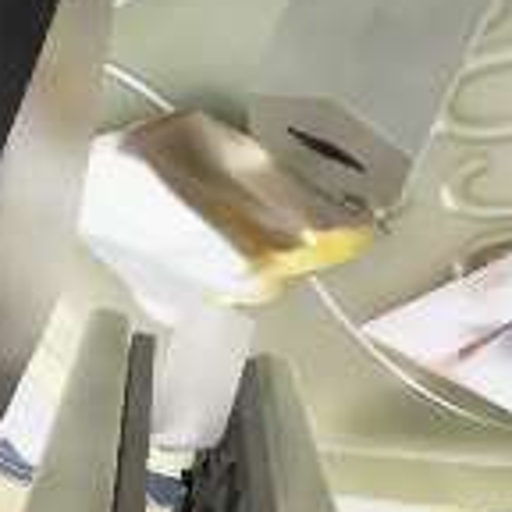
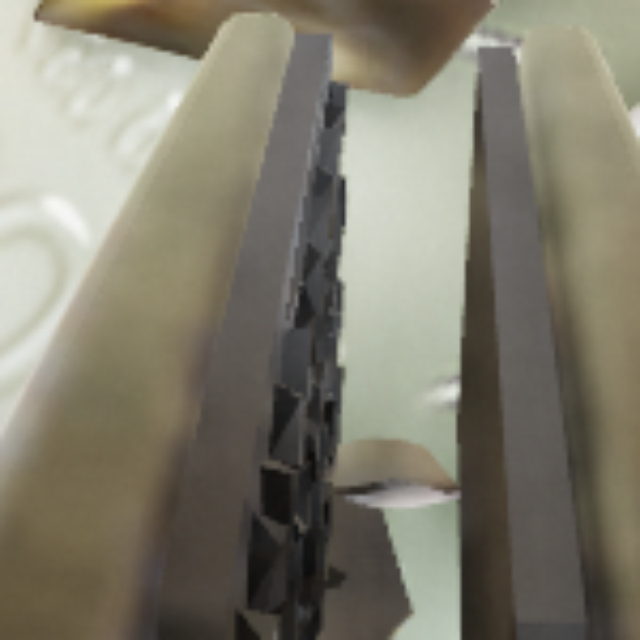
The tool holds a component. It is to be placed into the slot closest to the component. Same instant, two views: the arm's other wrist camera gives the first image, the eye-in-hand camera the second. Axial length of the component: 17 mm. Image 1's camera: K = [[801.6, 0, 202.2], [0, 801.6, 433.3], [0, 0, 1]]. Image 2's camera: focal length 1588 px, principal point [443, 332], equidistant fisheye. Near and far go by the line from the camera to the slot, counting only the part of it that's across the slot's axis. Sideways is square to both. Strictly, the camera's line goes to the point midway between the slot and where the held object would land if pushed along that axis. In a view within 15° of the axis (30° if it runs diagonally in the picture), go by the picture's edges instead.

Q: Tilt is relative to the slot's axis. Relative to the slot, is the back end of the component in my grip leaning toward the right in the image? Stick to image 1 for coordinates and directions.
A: Yes
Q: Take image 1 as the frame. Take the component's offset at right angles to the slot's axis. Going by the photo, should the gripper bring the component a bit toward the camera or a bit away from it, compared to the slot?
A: A bit toward the camera, 3 mm.
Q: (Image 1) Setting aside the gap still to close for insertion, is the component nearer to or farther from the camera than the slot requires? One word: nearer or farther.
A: farther
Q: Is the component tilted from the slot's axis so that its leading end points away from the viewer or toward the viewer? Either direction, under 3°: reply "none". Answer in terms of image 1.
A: Away
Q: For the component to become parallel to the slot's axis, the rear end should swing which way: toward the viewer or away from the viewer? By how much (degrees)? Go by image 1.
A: Away, 29°
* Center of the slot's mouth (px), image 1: [326, 149]
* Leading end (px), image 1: [222, 305]
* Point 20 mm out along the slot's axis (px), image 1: [232, 344]
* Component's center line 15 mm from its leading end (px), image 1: [181, 435]
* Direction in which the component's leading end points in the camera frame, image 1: [0.25, -0.82, 0.51]
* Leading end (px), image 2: [367, 452]
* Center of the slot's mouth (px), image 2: [292, 576]
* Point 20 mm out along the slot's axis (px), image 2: [346, 482]
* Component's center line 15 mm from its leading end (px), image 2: [400, 491]
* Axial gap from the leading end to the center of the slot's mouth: 17 mm
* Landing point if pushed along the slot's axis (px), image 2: [321, 532]
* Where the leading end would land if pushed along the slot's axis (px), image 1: [296, 151]
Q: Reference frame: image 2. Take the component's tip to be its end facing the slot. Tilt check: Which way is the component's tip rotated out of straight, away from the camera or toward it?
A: The tip is rotated 28° away from the camera.
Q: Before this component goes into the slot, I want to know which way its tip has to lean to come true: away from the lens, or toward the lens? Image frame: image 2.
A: Toward the lens
